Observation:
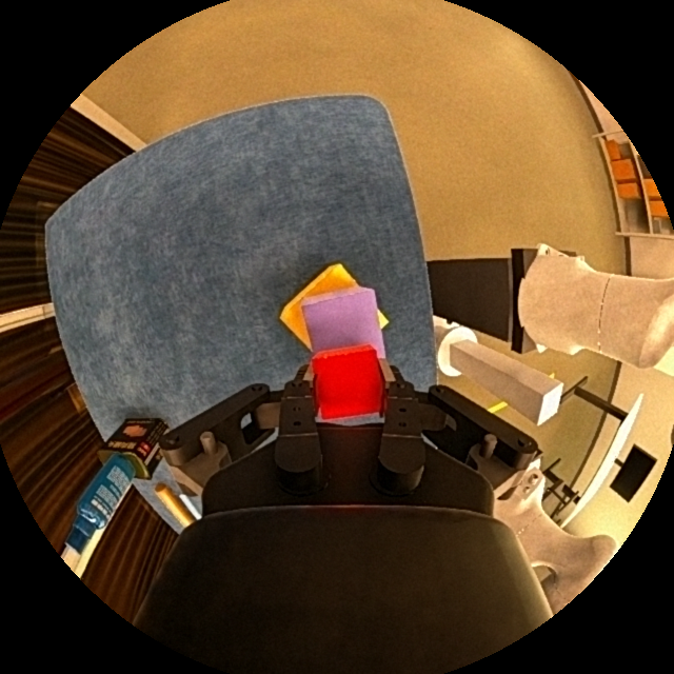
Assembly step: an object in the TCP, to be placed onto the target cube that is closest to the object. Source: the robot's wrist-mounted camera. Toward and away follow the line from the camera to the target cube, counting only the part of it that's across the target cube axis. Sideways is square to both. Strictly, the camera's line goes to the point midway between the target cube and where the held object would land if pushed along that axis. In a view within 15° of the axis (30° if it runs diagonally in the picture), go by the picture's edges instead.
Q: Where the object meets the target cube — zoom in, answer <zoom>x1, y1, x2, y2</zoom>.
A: <zoom>250, 280, 470, 500</zoom>
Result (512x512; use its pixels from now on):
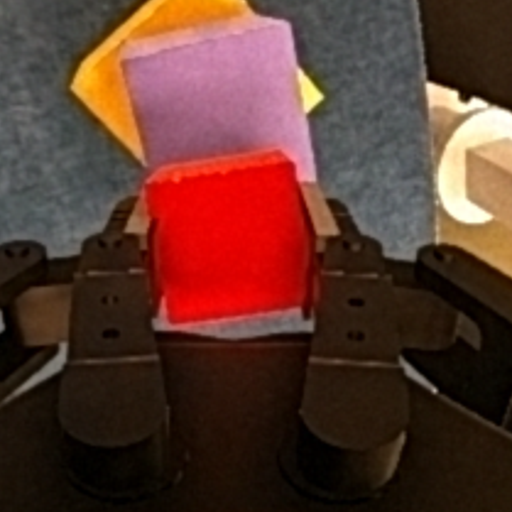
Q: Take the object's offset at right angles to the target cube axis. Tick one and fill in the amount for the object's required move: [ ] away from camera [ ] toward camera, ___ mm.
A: Toward camera, 22 mm
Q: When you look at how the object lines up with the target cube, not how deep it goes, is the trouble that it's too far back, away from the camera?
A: Yes
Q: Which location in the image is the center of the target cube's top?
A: [224, 123]
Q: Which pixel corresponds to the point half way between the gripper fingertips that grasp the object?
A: [231, 222]
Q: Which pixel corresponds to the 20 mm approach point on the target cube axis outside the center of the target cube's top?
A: [238, 141]
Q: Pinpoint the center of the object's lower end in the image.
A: [230, 217]
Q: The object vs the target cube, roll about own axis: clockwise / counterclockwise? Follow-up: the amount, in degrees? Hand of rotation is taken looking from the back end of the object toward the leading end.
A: 4° clockwise
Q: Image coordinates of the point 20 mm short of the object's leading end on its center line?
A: [230, 233]
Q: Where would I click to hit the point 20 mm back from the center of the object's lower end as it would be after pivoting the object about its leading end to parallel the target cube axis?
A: [245, 247]
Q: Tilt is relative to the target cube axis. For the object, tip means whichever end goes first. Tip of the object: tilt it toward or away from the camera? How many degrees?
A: Toward, 16°
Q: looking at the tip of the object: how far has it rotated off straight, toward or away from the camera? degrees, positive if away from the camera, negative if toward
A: +16°
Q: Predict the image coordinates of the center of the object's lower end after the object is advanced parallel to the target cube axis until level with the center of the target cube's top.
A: [224, 204]
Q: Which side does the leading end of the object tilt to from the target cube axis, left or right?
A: Right
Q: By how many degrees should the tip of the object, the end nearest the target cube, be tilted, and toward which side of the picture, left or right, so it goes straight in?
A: 4° to the left
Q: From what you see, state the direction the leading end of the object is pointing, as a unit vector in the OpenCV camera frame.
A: [0.05, -0.05, 1.00]
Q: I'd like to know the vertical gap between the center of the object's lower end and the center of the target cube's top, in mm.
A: 10
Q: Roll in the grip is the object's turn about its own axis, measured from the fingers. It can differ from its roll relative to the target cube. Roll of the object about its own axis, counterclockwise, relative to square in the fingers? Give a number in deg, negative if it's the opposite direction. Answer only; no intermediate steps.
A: +9
